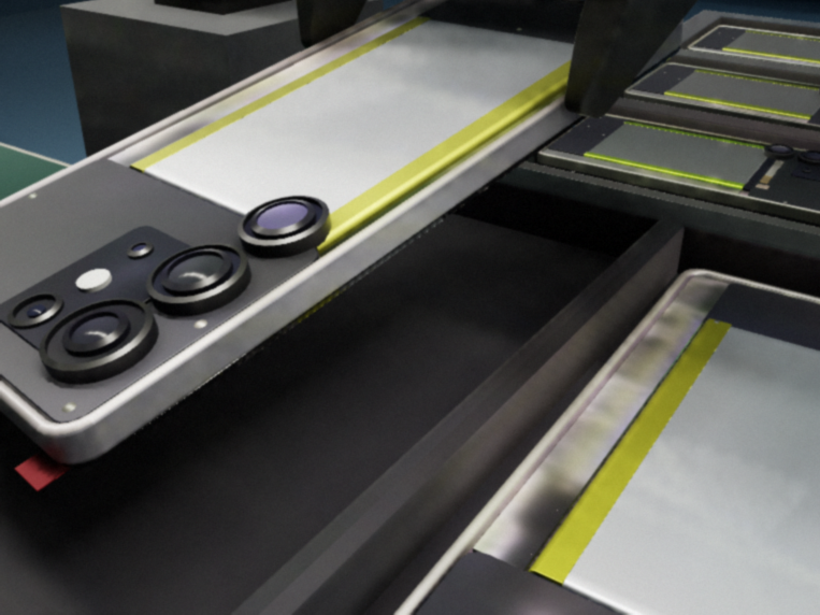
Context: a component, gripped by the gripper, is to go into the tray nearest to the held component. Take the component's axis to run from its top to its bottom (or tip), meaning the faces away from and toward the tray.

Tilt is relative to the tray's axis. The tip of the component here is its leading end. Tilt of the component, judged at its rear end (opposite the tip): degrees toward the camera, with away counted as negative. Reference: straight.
6.8°

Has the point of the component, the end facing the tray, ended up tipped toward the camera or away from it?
Away from it

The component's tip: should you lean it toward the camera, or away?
toward

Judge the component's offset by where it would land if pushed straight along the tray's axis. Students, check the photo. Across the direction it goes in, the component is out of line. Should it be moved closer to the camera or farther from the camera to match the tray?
Closer

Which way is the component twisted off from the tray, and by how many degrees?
Clockwise, 9.6°

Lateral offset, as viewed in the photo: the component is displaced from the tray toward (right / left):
Right

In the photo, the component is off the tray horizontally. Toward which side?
The right side

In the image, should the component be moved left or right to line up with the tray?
Left

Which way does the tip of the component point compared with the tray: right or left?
Right
